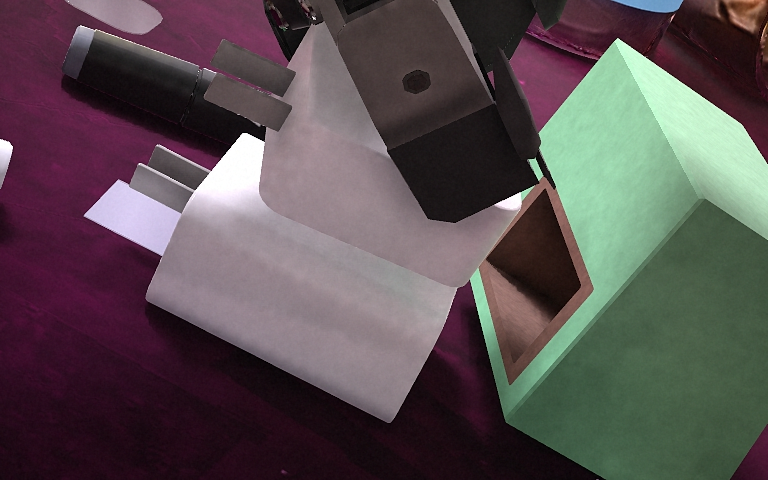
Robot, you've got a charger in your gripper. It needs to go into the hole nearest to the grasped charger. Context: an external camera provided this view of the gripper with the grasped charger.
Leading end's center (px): [491, 193]
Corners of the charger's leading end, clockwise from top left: [513, 101], [524, 213], [467, 290], [462, 175]
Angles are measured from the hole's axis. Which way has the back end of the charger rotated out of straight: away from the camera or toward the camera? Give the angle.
Away from the camera, 4°
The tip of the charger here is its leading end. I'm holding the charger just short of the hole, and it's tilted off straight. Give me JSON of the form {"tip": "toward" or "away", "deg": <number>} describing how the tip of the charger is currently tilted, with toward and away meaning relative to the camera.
{"tip": "toward", "deg": 4}
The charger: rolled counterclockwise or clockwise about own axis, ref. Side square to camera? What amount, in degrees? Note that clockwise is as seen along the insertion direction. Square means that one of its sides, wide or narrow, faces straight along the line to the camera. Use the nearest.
Clockwise, 31°
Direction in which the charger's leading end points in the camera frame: [0.88, 0.38, 0.28]
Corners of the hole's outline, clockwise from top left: [545, 187], [581, 286], [513, 364], [485, 259]
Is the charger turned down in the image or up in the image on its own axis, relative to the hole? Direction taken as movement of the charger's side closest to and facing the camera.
Down
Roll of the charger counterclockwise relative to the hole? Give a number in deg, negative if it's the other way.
-10
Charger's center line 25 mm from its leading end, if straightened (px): [394, 132]
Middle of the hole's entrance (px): [530, 272]
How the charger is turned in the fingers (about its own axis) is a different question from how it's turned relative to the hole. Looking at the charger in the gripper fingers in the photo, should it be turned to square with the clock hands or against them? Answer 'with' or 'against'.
against
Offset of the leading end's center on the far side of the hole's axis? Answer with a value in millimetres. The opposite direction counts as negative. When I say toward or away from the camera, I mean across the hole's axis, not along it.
-14.6
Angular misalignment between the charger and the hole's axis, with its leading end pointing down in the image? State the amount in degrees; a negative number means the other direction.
-8
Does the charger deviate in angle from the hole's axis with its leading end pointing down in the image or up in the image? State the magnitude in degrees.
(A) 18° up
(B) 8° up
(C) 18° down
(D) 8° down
B
